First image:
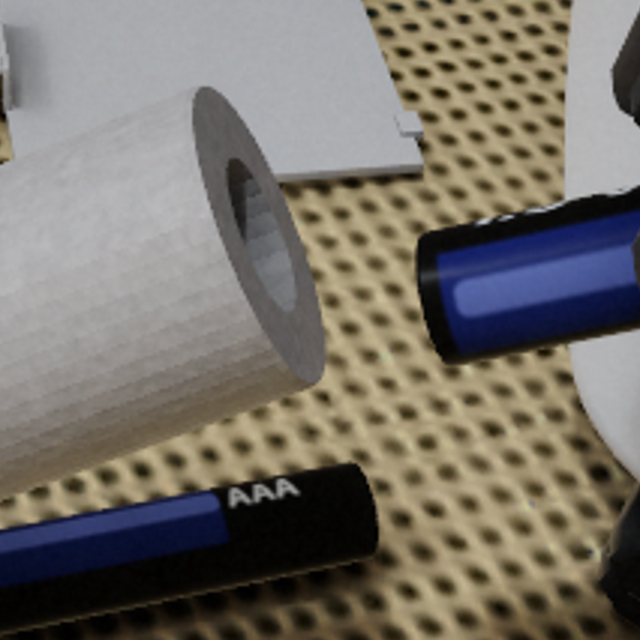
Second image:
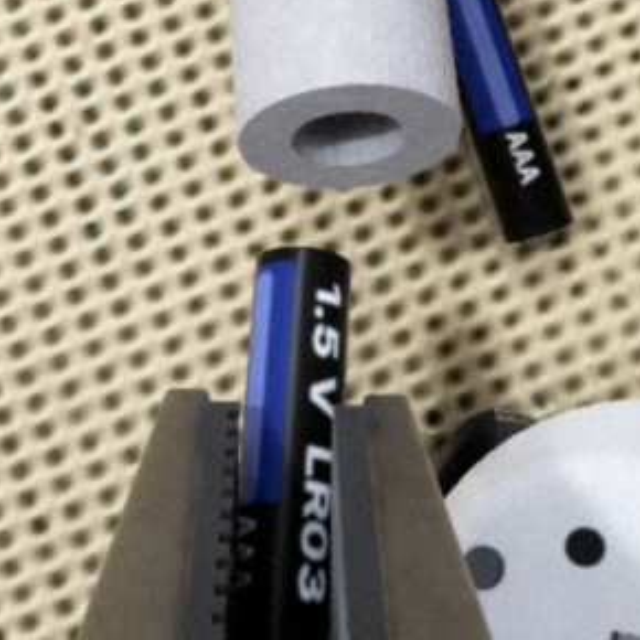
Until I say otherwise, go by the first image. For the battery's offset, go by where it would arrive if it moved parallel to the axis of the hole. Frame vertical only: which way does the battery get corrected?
Toward the top
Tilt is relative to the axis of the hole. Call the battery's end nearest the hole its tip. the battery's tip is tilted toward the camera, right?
no
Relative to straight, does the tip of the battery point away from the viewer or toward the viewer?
away
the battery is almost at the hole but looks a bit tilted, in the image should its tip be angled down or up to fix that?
its tip should be angled down.
